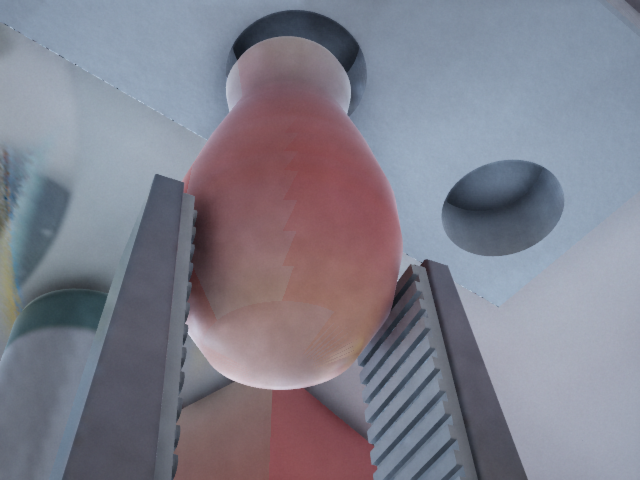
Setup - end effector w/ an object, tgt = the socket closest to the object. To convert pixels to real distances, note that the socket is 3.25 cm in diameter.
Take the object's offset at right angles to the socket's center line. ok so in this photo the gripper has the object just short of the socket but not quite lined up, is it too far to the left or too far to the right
too far to the left
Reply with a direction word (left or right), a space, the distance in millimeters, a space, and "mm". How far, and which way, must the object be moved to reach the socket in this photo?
right 1.8 mm
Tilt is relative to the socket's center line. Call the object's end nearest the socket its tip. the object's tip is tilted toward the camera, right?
yes
